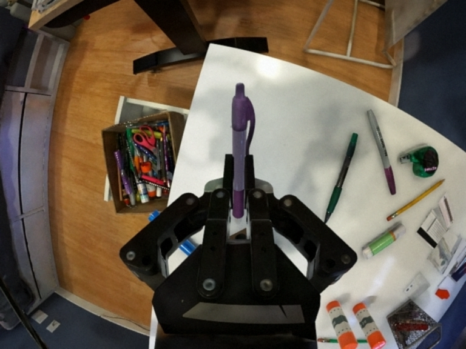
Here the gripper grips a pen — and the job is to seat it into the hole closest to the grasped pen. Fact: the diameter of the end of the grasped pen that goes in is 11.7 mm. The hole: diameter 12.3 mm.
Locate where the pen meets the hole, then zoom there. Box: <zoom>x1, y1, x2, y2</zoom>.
<zoom>170, 170, 270, 270</zoom>
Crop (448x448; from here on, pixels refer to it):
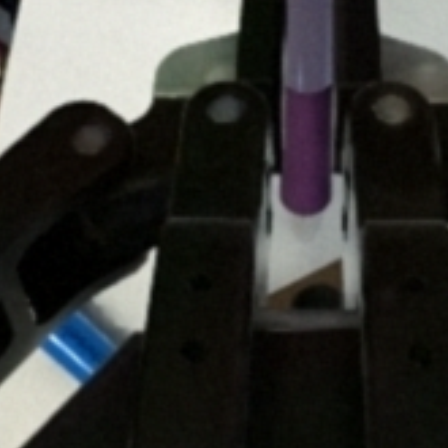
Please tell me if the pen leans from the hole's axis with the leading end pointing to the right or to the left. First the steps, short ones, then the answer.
Leading end at [304, 236]
50 mm back along its center line: [307, 85]
If it were straight, that would be at [279, 65]
The difference has a component of 24.3 px to the right
At about 5.11 px/mm, that's 24.3 / 5.11 = 4.8 mm
Its rear end leans asin(4.8 / 50) = 6° that way, so its leading end points to the left
Answer: left
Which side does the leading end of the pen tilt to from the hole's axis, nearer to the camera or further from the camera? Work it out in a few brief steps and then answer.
Leading end at [304, 236]
50 mm back along its center line: [307, 85]
If it were straight, that would be at [279, 65]
The difference has a component of 20.9 px nearer to the camera
At about 3.12 px/mm, that's 20.9 / 3.12 = 6.7 mm
Its rear end leans asin(6.7 / 50) = 8° that way, so its leading end points further from the camera
Answer: further
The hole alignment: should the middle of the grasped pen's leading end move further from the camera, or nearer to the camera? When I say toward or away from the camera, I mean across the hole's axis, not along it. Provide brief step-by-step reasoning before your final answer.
Leading end at [304, 236], hole at [318, 303]
Gap along the axis ≈ 28.5 mm
Pushed straight in, it lands at [315, 312]
Its miss has a component of 8.0 px nearer to the camera
Scale that way ≈ 3.05 px/mm
Offset = 8.0 / 3.05 = 2.6 mm
Answer: further
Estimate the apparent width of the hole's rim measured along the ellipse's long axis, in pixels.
49
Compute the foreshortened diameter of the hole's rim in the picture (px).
37
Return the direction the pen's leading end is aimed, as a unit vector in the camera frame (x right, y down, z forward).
[0.01, 0.75, 0.67]
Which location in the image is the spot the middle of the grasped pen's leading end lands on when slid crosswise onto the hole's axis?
[307, 228]
